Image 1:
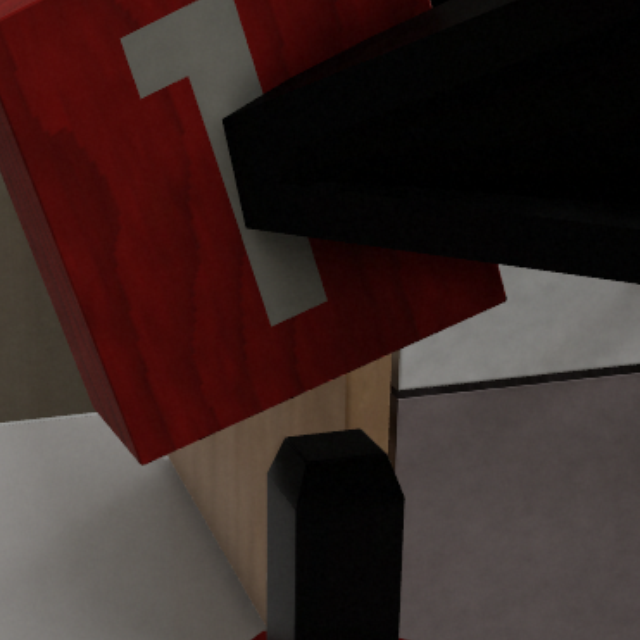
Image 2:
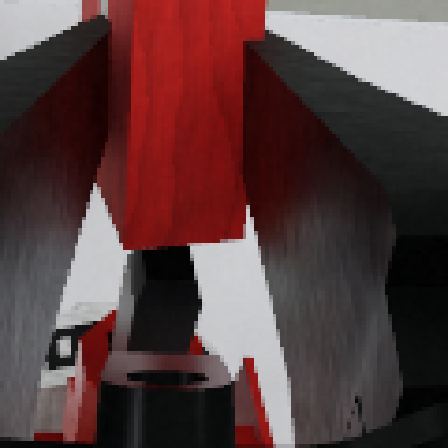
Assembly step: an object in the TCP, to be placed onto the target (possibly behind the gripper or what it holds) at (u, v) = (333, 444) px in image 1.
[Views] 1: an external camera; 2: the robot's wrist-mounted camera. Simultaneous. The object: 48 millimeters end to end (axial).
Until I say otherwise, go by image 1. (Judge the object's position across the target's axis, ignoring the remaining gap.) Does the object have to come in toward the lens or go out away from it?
out
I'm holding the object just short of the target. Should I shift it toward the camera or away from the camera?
I should shift it away from the camera.
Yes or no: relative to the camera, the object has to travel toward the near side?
No
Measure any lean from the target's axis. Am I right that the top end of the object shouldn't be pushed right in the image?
No
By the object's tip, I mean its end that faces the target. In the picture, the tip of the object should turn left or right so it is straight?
left
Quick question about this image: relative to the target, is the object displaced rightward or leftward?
It's displaced leftward.
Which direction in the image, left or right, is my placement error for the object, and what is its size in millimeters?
Left, 5 mm
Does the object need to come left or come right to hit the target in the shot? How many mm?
Right, 5 mm
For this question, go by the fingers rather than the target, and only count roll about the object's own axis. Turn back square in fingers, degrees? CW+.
+15°
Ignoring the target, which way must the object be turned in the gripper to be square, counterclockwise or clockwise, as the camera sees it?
It must be turned clockwise in the gripper.
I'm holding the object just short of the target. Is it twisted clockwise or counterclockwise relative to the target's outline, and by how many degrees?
Counterclockwise, 10 degrees.
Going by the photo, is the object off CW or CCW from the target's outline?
It's off 10° CCW.
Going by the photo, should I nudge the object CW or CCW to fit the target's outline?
Nudge it 10° CW.
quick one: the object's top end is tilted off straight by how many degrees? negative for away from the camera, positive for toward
+8°
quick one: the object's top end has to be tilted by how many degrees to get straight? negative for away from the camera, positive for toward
-8°
